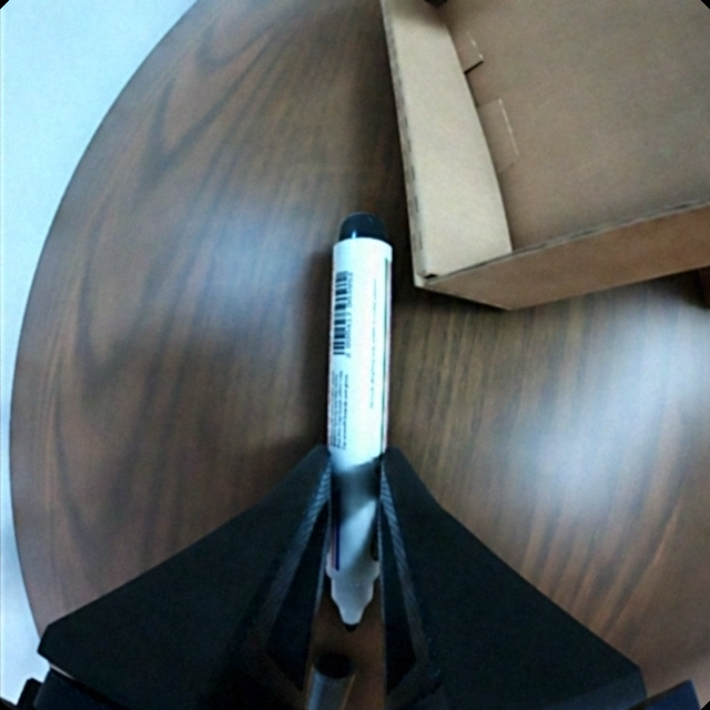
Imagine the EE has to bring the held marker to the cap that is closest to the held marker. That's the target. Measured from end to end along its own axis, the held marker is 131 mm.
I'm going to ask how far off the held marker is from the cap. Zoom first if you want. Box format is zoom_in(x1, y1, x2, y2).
zoom_in(260, 570, 400, 710)
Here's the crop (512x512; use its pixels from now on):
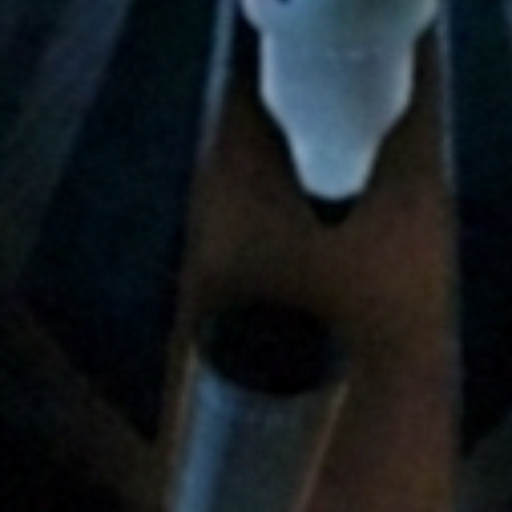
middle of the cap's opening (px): (273, 347)
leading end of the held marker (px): (331, 224)
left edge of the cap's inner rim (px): (205, 331)
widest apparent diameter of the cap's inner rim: 141 px
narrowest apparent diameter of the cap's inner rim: 87 px
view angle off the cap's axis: 45°
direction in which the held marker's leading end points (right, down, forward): [-0.03, 1.00, -0.03]
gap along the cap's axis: 15.6 mm
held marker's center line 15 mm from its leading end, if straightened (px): (361, 104)
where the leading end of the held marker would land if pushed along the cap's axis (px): (303, 331)
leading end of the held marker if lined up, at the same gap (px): (300, 239)
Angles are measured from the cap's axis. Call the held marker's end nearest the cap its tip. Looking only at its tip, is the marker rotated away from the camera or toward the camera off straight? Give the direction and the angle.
Away from the camera, 7°
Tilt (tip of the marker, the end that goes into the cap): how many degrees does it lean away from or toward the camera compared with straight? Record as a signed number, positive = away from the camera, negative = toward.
7°
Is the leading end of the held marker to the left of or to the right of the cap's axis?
right
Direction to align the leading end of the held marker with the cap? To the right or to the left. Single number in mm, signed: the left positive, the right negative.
2.4
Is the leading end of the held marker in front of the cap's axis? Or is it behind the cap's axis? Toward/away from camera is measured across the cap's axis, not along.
behind
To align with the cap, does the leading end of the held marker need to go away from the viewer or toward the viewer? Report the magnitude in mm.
3.3 mm toward
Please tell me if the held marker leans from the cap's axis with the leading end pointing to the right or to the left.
right
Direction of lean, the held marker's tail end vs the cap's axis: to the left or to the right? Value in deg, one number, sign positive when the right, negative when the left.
-8
